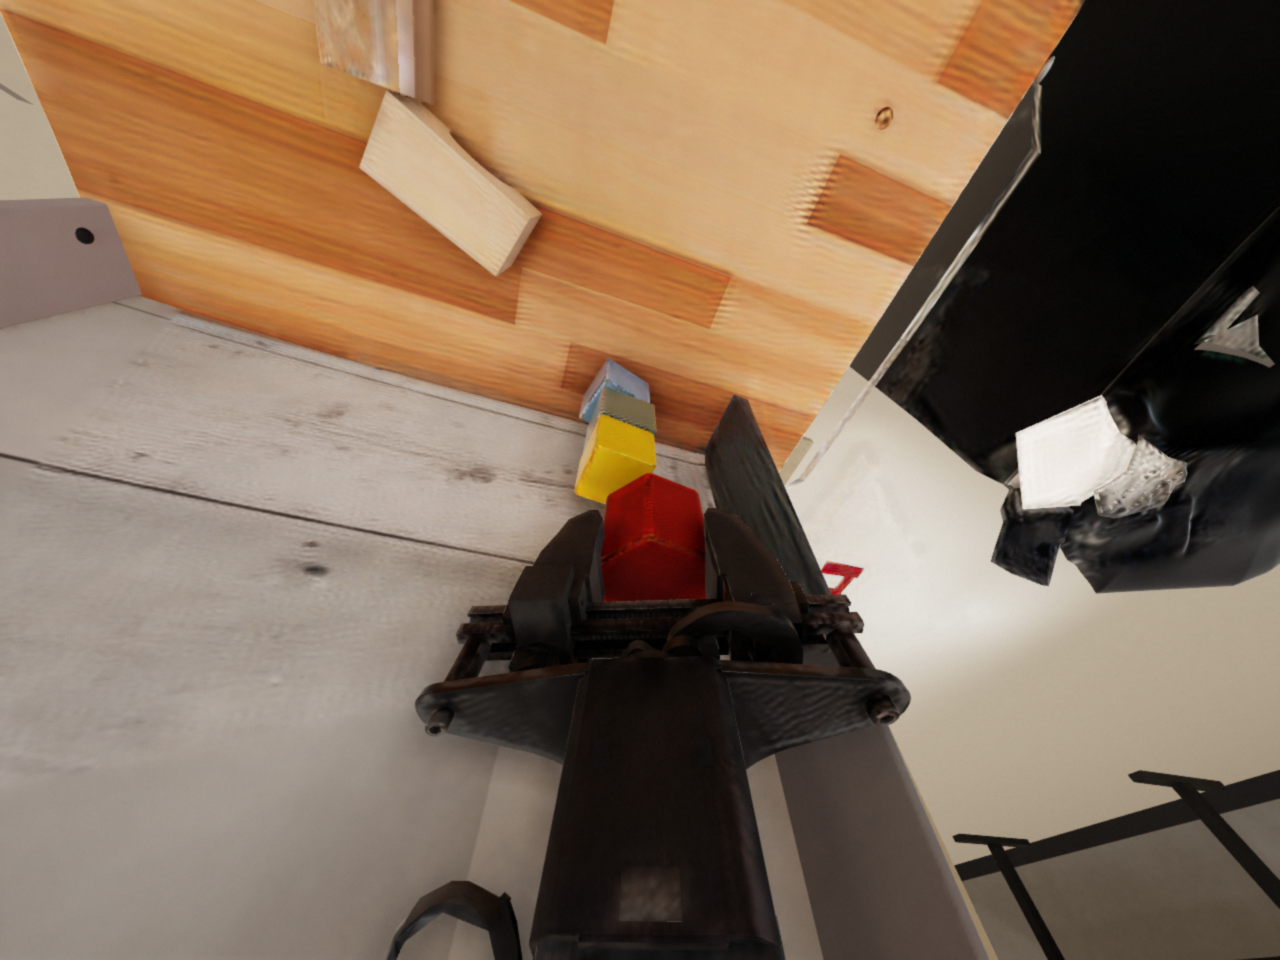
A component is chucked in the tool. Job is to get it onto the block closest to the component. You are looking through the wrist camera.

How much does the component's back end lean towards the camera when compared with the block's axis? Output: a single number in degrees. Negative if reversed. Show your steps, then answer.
If it were straight, the component would be seen about 42° from end-on
It's seen about 36° from end-on
Its back end leans 42 - 36 = 6° nearer to the camera, so its leading end points further from the camera
=> 6
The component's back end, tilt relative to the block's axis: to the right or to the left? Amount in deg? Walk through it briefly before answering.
Leading end at [653, 515]
30 mm back along its center line: [655, 564]
If it were straight, that would be at [657, 571]
The difference has a component of 2.4 px to the left
At about 2.79 px/mm, that's 2.4 / 2.79 = 0.9 mm
Its back end leans asin(0.9 / 30) = 2° that way, so its leading end points to the right
=> left, 2°
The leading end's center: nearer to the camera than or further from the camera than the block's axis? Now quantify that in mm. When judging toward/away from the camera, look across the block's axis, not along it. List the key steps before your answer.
Leading end at [653, 515], block at [614, 481]
Gap along the axis ≈ 17.3 mm
Pushed straight on, it lands at [652, 489]
Its miss has a component of 8.3 px further from the camera
Scale that way ≈ 1.76 px/mm
Offset = 8.3 / 1.76 = 4.7 mm
=> further, 4.7 mm
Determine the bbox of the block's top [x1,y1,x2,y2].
[573, 445, 656, 512]
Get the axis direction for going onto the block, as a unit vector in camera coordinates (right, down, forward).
[-0.01, -0.60, 0.80]
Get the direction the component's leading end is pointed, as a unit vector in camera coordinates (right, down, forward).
[0.02, -0.51, 0.86]
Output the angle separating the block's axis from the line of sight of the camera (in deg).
37°
